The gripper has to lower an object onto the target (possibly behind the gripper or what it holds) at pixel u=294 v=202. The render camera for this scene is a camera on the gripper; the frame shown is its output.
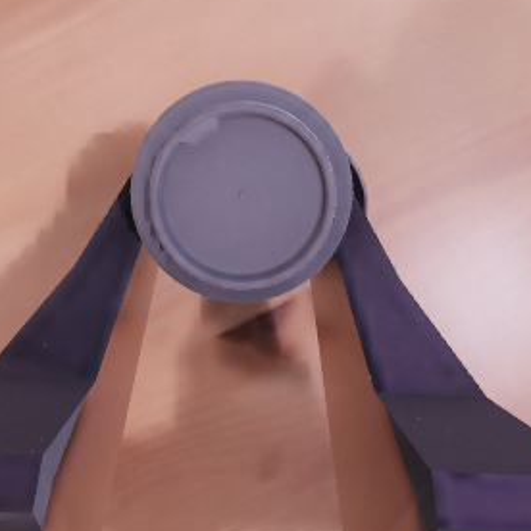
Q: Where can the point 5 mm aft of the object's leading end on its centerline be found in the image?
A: (242, 194)
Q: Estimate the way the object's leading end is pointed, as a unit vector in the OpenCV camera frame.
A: [-0.03, -0.03, 1.00]
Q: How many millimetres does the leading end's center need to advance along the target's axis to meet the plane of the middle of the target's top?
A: Unclear from nearly end-on: probably 26 to 44 mm. A look from the side would settle it.
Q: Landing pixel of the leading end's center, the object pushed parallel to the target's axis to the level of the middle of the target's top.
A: (240, 203)
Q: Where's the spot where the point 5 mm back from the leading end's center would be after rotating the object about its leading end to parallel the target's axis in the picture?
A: (241, 187)
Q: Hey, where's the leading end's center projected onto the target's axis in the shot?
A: (309, 188)
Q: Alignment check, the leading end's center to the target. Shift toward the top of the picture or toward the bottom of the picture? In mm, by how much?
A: up, 0.2 mm
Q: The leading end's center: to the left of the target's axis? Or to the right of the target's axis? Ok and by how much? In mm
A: left, 11.2 mm
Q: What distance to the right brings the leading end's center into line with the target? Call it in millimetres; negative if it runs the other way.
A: 11.2
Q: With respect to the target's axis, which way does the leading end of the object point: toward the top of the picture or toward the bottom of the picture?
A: up
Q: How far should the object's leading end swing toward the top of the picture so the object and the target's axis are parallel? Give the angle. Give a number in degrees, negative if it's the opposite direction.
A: -13
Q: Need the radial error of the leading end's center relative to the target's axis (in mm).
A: 11.2 mm
